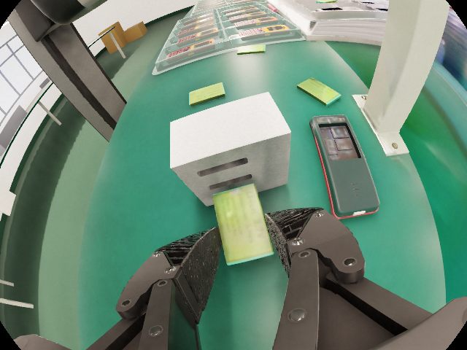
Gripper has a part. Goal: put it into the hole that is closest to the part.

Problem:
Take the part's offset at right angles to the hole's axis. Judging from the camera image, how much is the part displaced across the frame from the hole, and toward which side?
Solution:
2 mm toward the right
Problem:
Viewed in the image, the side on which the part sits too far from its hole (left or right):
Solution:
Right
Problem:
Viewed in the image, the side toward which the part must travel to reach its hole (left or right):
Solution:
Left
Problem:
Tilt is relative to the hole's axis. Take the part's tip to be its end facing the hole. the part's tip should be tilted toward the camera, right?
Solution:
no
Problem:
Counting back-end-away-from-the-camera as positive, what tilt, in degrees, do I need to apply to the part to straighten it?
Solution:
-5 degrees
